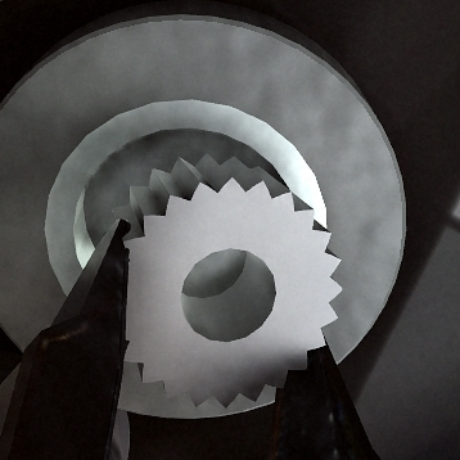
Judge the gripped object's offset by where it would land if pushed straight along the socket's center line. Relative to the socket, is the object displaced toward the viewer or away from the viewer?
Away from the viewer

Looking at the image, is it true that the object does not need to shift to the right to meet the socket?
Yes

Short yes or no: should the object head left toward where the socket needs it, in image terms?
Yes

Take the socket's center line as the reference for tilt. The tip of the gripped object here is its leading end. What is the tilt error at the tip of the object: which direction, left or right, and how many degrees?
Left, 11.5°

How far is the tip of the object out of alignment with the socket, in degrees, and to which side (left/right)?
11.5 degrees, left

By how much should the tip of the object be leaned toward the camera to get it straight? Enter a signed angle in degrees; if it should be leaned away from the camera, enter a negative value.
9.3°

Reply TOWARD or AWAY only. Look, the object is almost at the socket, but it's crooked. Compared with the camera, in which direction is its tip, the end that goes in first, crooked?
AWAY
